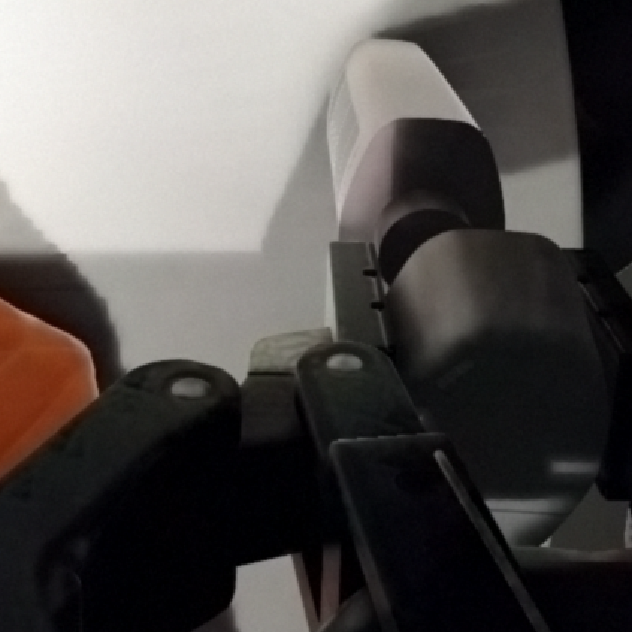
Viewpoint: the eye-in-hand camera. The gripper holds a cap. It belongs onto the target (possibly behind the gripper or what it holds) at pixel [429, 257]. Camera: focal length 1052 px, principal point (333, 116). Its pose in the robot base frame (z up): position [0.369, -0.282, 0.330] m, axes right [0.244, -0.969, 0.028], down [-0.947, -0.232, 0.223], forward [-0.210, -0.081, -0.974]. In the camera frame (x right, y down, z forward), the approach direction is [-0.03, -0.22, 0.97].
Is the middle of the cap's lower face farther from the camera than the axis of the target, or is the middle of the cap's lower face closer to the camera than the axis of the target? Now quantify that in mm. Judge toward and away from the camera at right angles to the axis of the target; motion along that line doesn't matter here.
farther, 4.1 mm
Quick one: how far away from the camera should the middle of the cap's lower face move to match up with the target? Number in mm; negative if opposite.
-4.1
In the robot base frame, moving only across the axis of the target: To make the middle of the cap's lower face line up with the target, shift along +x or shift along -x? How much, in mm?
+x, 2.5 mm
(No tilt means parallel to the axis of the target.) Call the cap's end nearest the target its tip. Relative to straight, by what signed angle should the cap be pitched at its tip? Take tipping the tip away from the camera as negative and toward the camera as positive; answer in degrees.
-19°
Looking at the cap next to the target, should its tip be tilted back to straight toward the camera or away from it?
Its tip should be tilted back away from the camera.
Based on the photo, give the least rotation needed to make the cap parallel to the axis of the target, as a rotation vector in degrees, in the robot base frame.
[-5, 19, 0]
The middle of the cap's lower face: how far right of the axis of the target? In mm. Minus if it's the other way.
1.6
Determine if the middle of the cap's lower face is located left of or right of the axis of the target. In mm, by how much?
right, 1.6 mm
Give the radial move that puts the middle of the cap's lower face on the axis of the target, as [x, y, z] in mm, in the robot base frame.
[2.5, 3.6, 0.0]
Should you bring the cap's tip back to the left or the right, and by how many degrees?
The left, 6°
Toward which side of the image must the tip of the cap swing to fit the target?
Left
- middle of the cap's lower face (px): (471, 347)
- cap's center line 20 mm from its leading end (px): (492, 455)
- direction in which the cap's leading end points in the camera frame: [-0.03, -0.54, 0.84]
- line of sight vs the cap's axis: 46°
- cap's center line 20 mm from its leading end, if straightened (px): (494, 414)
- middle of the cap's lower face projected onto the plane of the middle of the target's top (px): (445, 274)
